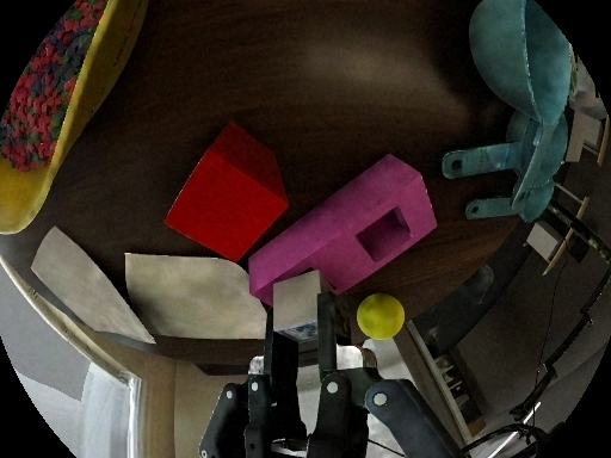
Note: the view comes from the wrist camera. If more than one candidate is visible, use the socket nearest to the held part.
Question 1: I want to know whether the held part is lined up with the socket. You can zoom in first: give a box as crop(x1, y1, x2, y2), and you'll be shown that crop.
crop(230, 200, 390, 360)
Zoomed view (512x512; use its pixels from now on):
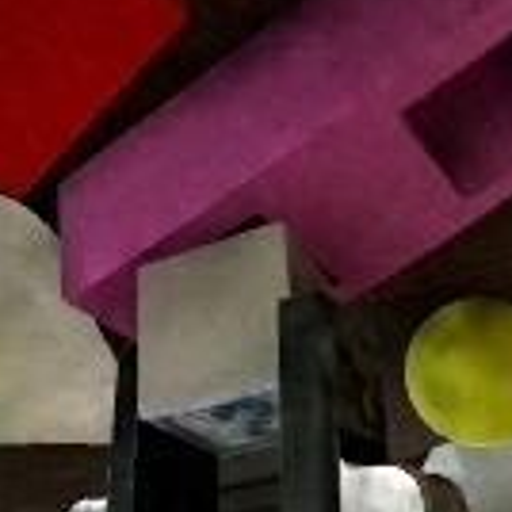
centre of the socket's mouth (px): [241, 288]
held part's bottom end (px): [242, 279]
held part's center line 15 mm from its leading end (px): [250, 354]
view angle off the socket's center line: 53 degrees
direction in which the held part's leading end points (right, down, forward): [-0.09, -0.69, 0.72]
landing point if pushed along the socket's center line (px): [239, 267]
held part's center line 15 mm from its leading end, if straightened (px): [260, 347]
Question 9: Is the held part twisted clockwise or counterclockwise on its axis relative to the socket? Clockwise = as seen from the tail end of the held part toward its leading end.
clockwise
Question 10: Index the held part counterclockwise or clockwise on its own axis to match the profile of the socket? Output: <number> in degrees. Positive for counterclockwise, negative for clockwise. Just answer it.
10
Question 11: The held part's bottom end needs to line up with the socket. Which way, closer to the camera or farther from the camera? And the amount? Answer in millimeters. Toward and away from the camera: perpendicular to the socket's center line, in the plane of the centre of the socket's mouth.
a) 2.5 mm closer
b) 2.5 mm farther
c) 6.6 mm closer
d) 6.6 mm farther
d
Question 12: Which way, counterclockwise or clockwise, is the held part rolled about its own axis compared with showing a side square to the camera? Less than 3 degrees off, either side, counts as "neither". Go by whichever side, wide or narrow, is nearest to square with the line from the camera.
counterclockwise
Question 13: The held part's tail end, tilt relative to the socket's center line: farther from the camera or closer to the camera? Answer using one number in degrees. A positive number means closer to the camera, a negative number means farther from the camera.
-7
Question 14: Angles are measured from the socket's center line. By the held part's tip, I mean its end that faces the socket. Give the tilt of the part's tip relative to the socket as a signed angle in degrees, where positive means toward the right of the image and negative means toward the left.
+7°
